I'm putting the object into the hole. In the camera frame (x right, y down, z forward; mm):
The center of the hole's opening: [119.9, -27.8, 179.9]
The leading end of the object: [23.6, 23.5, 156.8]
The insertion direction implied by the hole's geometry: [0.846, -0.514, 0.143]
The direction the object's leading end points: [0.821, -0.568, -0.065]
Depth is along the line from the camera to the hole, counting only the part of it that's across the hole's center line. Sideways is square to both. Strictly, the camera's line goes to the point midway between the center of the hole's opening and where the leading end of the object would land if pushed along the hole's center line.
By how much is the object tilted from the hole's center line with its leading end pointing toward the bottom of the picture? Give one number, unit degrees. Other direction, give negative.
-1

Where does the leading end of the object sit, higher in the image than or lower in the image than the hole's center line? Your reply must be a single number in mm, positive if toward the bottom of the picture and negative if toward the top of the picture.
-4

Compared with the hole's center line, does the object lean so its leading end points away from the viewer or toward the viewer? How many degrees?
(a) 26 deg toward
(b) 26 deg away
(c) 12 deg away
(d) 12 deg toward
d

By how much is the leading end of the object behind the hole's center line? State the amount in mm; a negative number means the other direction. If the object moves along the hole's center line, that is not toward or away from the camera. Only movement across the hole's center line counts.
-8
